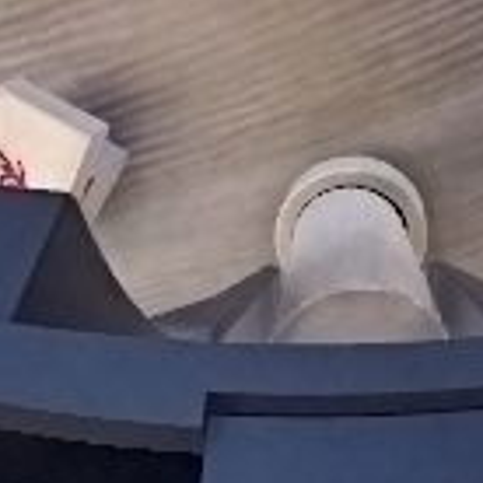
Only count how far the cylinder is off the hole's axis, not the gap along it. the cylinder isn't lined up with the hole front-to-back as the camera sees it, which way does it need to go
back, away from the camera
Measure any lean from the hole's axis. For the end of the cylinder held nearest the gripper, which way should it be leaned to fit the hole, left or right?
left
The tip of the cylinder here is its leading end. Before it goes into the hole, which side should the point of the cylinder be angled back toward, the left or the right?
It should be angled back toward the right.
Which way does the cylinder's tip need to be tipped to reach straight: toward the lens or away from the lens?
Toward the lens, by 7°.
